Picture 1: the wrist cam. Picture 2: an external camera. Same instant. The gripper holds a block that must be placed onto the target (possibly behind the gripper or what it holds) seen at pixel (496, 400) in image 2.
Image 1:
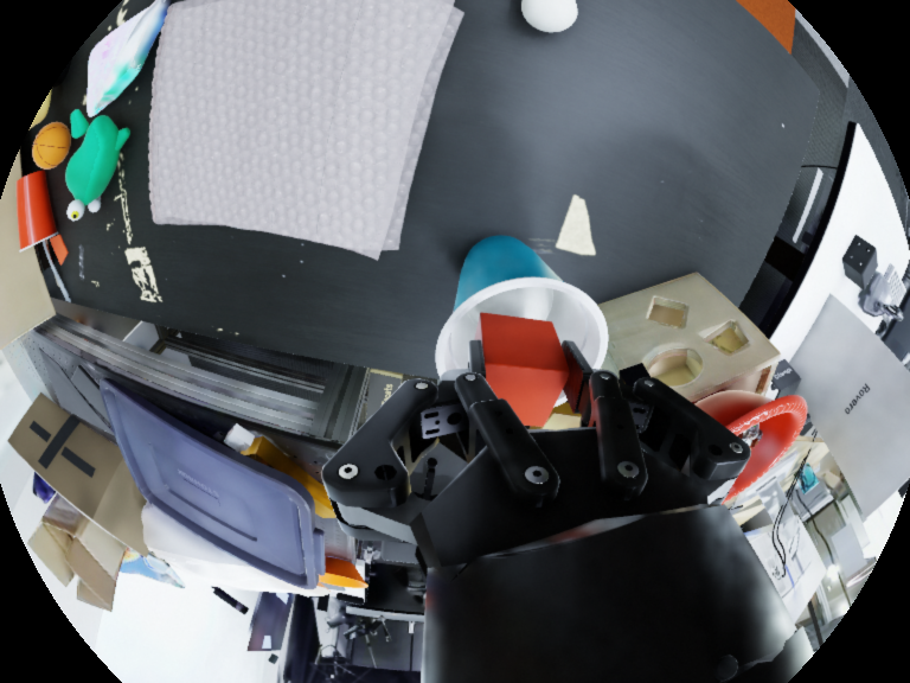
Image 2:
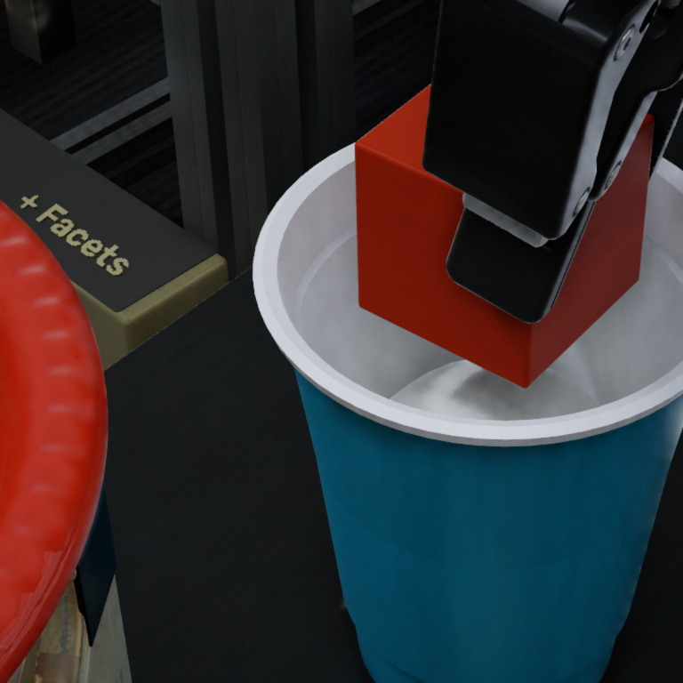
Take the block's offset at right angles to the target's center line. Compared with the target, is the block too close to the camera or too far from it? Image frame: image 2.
Too far
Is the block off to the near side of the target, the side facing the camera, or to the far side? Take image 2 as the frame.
far
